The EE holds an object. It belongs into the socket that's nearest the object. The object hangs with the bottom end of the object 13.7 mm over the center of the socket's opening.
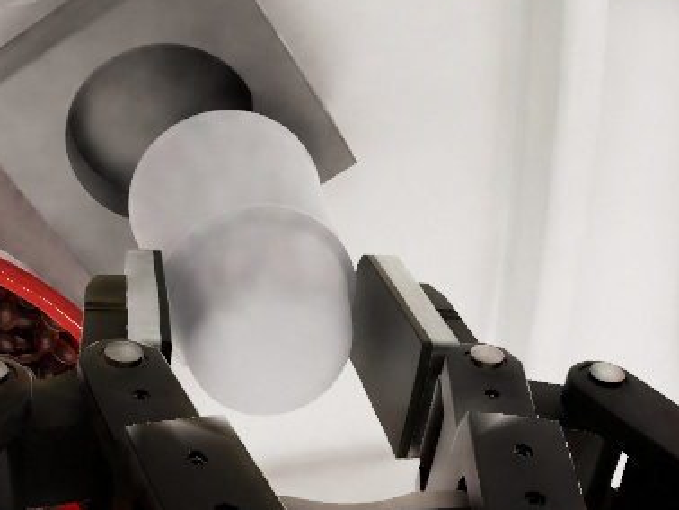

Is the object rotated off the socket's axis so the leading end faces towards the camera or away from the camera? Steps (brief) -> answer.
If it were straight, the object would be seen about 28° from end-on
It's seen about 23° from end-on
Its tail end leans 28 - 23 = 5° towards the camera, so its leading end points away from the camera
=> Away
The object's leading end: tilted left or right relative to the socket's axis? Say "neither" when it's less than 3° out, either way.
neither
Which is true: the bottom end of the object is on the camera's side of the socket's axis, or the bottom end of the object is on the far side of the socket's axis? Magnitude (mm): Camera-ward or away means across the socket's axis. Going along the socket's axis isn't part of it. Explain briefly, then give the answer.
Leading end at (224, 201), socket at (163, 137)
Gap along the axis ≈ 13.7 mm
Pushed straight in, it lands at (219, 176)
Its miss has a component of 48.3 px away from the camera
Scale that way ≈ 3.66 px/mm
Offset = 48.3 / 3.66 = 13.2 mm
=> Far side, 13.2 mm
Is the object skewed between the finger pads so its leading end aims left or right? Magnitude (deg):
0°
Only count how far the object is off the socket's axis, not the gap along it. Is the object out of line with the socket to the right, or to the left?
right
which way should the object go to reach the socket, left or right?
left
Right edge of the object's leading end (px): (318, 184)
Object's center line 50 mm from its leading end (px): (257, 300)
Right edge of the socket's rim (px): (260, 120)
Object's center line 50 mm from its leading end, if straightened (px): (250, 320)
